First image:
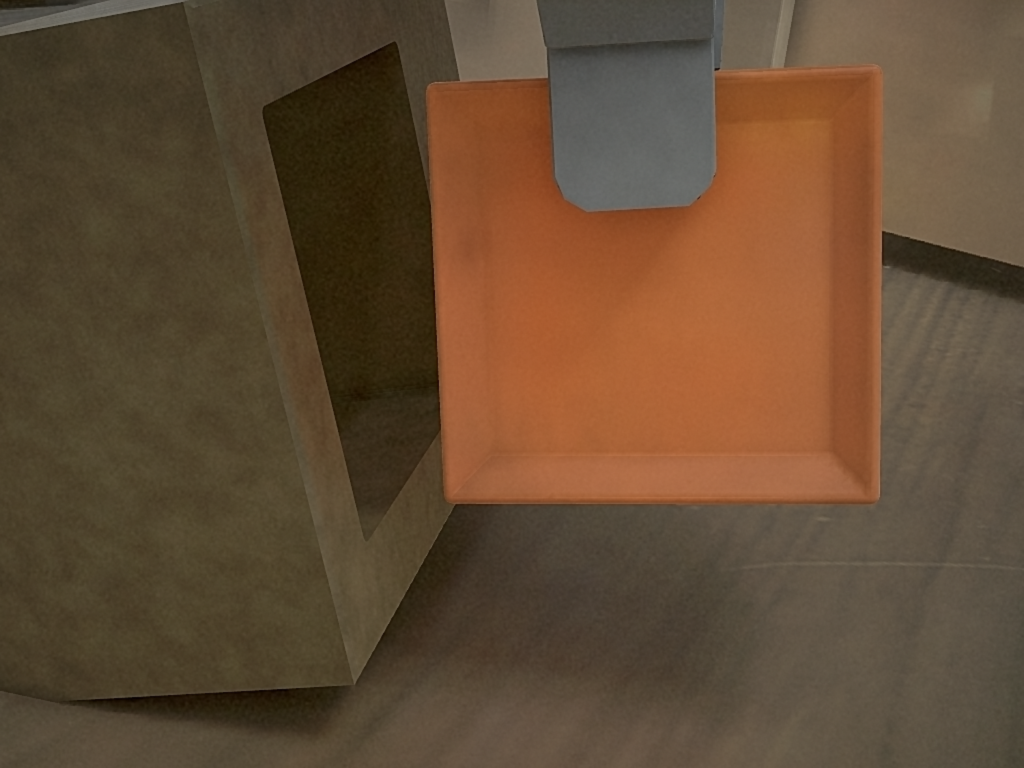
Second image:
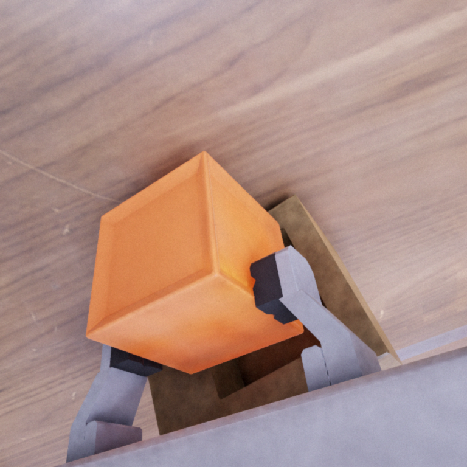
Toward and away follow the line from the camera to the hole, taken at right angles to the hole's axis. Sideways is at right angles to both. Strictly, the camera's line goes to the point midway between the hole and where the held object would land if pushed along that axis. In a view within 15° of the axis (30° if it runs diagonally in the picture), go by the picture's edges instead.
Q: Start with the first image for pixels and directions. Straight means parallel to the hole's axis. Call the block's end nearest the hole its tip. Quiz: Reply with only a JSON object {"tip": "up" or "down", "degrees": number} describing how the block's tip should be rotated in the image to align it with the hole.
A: {"tip": "down", "degrees": 6}
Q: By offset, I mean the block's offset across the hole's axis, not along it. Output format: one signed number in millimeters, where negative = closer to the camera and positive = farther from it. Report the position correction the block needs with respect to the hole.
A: -2
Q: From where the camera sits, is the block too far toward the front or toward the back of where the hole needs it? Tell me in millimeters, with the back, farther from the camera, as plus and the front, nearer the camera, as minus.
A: +2 mm
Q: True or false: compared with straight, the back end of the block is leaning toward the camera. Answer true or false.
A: false
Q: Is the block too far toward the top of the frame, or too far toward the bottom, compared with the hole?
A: Too far toward the bottom
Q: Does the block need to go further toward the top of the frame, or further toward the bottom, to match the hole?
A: Further toward the top
